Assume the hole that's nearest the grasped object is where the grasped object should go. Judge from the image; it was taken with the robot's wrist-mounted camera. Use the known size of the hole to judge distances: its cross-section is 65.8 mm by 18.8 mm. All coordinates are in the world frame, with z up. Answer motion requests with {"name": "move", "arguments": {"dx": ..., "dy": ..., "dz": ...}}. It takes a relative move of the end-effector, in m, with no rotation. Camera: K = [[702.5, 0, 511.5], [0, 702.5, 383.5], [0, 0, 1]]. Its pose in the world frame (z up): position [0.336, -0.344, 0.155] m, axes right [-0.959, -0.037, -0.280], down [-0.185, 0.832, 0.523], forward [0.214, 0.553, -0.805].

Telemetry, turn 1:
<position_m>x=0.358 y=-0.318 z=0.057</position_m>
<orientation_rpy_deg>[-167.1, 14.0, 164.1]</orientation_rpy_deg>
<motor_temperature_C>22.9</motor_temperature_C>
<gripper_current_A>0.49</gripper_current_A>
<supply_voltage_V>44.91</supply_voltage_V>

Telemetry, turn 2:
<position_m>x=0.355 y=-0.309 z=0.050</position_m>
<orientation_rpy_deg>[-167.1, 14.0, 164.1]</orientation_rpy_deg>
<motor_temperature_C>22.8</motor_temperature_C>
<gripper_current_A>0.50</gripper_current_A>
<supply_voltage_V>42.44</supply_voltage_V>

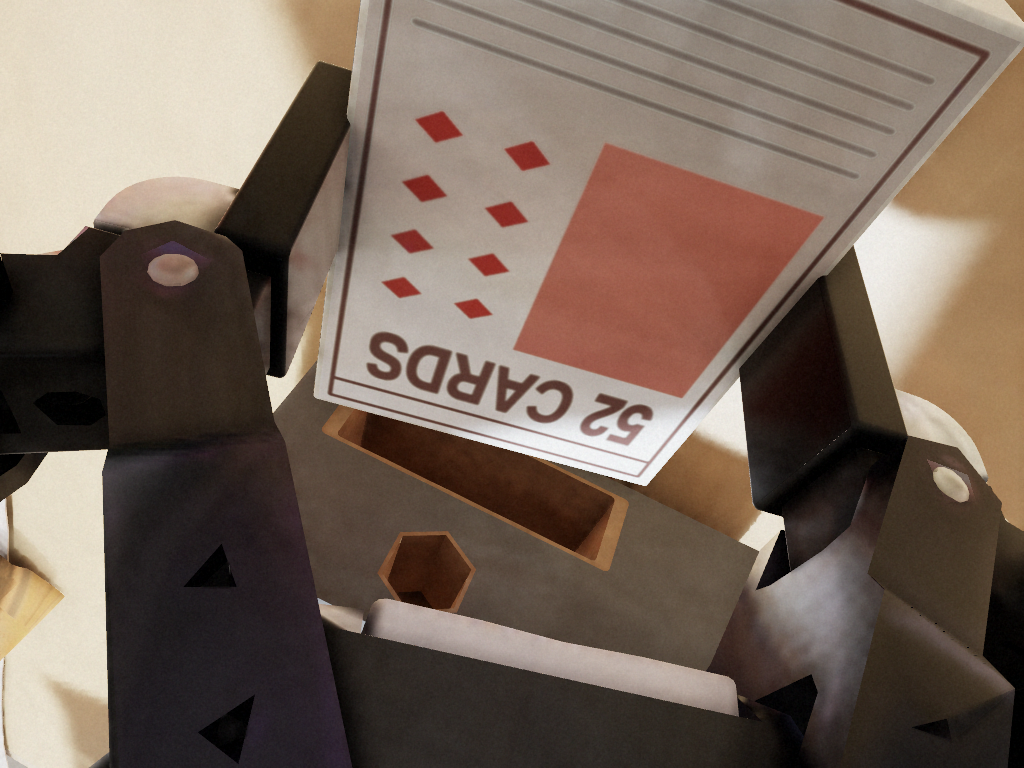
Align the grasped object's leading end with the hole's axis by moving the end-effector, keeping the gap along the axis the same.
{"name": "move", "arguments": {"dx": -0.003, "dy": -0.001, "dz": -0.008}}

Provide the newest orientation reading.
[-167.1, 14.0, 164.1]

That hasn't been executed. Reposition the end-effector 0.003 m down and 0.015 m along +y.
{"name": "move", "arguments": {"dx": 0.000, "dy": 0.015, "dz": -0.003}}

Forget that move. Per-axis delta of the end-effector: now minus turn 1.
x=-0.003 y=0.009 z=-0.007

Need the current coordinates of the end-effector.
x=0.355 y=-0.309 z=0.050
